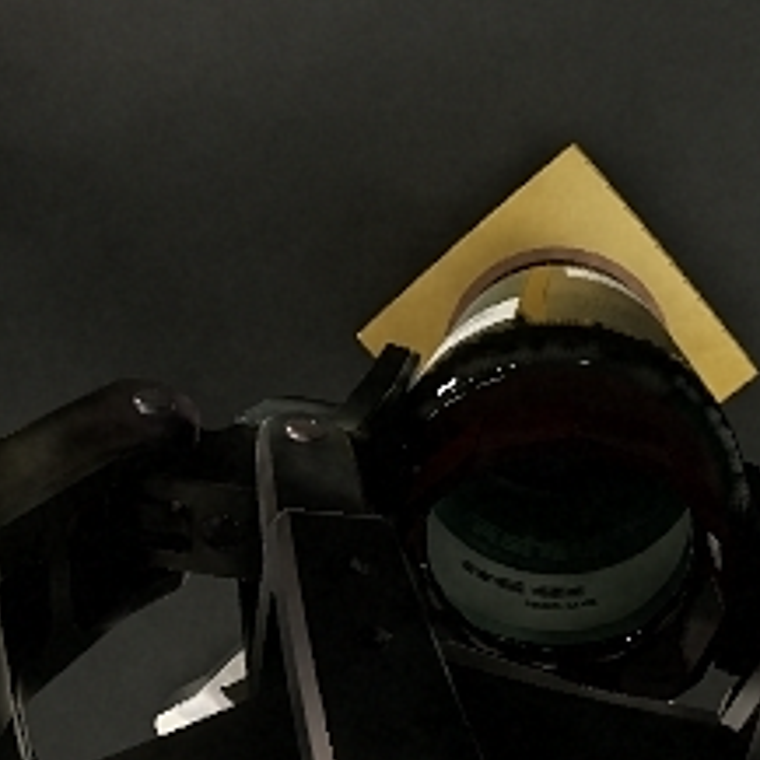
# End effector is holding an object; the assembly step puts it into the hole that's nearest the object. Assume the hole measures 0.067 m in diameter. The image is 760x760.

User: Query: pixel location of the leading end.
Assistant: [558, 376]

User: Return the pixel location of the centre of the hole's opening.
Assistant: [557, 361]

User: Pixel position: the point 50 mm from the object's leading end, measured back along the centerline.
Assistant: [559, 439]

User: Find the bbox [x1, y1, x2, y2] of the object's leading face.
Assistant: [451, 269, 665, 475]

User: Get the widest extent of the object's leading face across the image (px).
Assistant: 214 px

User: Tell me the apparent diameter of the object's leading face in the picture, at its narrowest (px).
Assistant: 205 px

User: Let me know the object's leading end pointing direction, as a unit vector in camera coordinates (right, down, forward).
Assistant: [0.02, -0.27, 0.96]

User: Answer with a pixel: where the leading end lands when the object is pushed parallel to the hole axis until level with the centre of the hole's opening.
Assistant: [561, 344]

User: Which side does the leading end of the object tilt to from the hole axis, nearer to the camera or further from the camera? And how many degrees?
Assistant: further, 4°

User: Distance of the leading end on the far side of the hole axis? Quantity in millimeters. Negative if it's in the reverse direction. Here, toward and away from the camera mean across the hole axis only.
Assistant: -5.8
